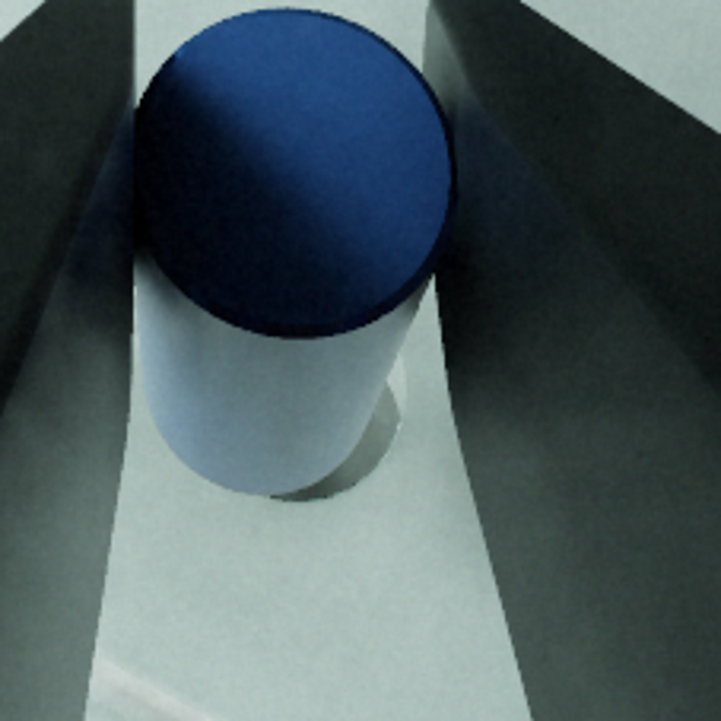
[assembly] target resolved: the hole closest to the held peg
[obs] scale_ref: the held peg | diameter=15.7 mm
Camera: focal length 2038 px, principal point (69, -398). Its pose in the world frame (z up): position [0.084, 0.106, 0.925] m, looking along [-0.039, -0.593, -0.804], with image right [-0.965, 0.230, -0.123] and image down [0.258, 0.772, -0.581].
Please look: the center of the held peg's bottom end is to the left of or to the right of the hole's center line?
Left
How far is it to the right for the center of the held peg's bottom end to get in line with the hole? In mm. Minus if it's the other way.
2.0
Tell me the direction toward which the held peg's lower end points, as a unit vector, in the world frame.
[0.06, -0.09, -0.99]
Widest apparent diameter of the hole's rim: 223 px
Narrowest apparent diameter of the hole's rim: 210 px
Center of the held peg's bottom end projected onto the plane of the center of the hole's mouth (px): (273, 459)
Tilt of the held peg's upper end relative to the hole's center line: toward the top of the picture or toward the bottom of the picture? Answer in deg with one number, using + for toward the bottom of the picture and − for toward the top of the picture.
4
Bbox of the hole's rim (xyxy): [189, 279, 403, 499]
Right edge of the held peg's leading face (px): (375, 368)
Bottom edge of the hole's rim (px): (302, 500)
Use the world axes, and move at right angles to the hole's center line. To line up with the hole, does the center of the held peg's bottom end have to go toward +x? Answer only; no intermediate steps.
No
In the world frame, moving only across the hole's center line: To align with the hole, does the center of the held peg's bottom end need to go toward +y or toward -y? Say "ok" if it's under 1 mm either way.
-y
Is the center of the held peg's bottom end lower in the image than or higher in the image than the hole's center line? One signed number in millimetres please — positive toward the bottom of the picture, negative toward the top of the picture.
5.4
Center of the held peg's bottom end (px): (258, 370)
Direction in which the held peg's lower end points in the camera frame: [0.05, 0.52, 0.85]
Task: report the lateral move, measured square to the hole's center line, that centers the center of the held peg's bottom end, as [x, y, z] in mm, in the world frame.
[-3.2, -4.8, 0.0]
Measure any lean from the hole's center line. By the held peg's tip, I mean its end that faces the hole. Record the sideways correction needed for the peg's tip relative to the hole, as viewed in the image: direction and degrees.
Right, 4°
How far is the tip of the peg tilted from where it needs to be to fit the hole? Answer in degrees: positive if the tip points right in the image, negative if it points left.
-4°
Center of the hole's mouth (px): (295, 386)
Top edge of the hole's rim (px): (288, 278)
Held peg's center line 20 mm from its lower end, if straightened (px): (242, 277)
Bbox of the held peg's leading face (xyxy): [143, 253, 375, 495]
